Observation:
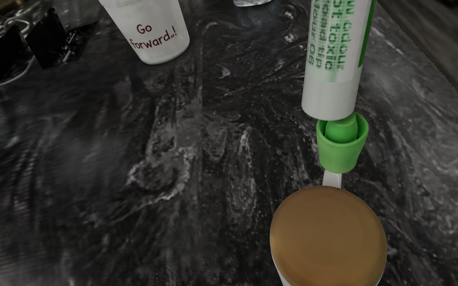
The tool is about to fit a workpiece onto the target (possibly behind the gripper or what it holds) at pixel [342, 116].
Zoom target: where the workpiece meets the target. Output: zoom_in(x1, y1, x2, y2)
zoom_in(240, 30, 380, 170)
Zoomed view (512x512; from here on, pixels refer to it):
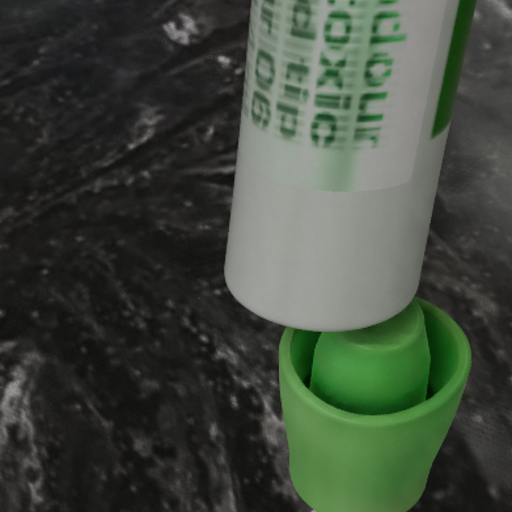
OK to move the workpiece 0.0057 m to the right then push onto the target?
Not yet. Swing the workpiece's top 4° to the left and 11° toward the viewer, pivoting on its leading end. Then make that move, and slide it straight on.
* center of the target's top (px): [376, 315]
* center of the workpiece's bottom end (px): [317, 279]
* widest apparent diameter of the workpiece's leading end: 194 px
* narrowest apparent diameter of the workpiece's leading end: 104 px
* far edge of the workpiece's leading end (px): [322, 230]
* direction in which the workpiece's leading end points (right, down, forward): [0.12, 0.74, 0.66]
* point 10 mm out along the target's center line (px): [384, 242]
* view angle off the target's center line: 42°
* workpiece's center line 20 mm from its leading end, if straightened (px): [326, 114]
